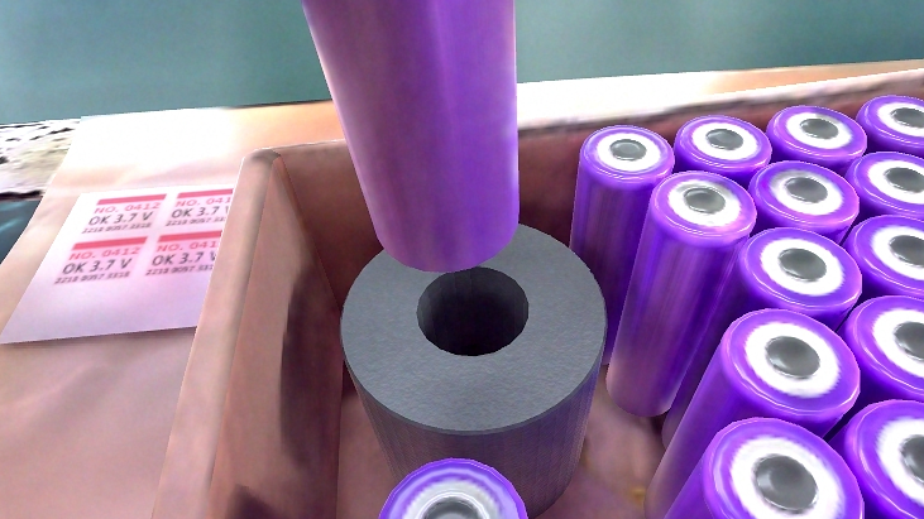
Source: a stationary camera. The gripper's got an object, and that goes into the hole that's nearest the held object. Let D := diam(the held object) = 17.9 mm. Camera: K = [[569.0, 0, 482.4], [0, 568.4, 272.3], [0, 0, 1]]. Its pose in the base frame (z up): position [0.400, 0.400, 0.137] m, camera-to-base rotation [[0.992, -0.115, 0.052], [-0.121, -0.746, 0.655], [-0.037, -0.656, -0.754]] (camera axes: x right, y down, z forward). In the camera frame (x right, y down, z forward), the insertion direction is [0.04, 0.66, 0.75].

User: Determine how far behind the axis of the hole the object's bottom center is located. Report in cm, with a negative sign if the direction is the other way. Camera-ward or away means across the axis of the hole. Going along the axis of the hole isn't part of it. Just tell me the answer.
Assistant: -1.12
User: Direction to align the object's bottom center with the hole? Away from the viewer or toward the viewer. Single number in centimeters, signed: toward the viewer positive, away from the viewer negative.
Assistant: -1.12
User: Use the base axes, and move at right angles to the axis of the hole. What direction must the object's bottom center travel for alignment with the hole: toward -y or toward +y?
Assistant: +y
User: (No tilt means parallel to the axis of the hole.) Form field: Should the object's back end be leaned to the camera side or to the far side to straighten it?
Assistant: The back end should be leaned 4° to the far side.
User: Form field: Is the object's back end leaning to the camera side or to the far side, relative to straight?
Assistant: The back end leans 4° to the camera side.
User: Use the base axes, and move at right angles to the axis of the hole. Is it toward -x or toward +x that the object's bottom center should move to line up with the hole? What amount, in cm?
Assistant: +x, 0.27 cm
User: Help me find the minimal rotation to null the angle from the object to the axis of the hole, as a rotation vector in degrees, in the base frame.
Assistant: [-4, 2, 0]
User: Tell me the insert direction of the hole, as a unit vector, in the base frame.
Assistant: [0.00, 0.00, -1.00]
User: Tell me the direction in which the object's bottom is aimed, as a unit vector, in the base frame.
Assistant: [0.04, 0.06, -1.00]
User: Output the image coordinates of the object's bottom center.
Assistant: (448, 220)
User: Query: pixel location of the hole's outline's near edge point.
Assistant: (477, 356)
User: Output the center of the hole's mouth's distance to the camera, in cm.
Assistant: 10.5 cm
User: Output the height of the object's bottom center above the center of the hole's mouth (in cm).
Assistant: 3.32 cm
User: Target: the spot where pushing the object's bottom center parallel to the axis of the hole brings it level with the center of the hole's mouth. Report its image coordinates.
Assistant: (464, 361)
